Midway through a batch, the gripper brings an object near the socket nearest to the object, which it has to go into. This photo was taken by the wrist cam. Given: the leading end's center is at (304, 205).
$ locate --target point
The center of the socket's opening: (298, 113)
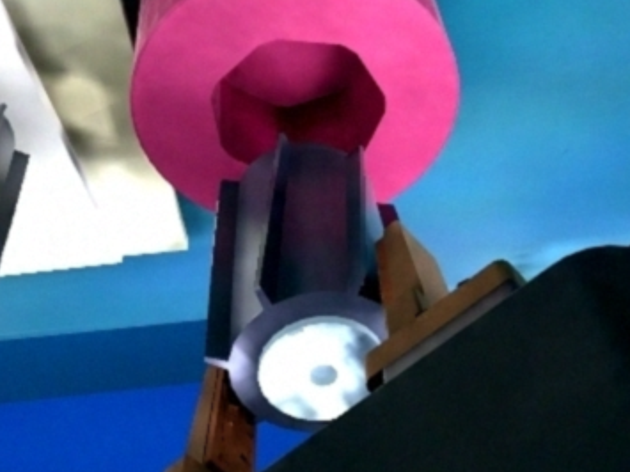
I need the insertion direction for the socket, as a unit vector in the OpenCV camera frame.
[-0.12, -0.72, 0.68]
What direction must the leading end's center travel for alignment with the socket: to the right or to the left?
right
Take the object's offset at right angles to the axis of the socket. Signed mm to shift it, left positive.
-1.2 mm
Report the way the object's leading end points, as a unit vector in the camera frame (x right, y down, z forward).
[-0.11, -0.55, 0.83]
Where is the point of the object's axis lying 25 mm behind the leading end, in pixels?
(310, 255)
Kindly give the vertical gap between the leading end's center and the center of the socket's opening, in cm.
2.46
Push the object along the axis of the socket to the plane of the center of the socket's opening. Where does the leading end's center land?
(298, 149)
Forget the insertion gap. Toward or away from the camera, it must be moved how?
Toward the camera
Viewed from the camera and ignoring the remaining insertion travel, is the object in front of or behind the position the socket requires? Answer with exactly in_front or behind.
behind
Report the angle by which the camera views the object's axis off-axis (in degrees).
31
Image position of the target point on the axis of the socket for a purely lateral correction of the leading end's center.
(305, 169)
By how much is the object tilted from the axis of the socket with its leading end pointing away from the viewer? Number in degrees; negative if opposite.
+13
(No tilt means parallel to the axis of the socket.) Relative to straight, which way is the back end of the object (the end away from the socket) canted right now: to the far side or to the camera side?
Camera side
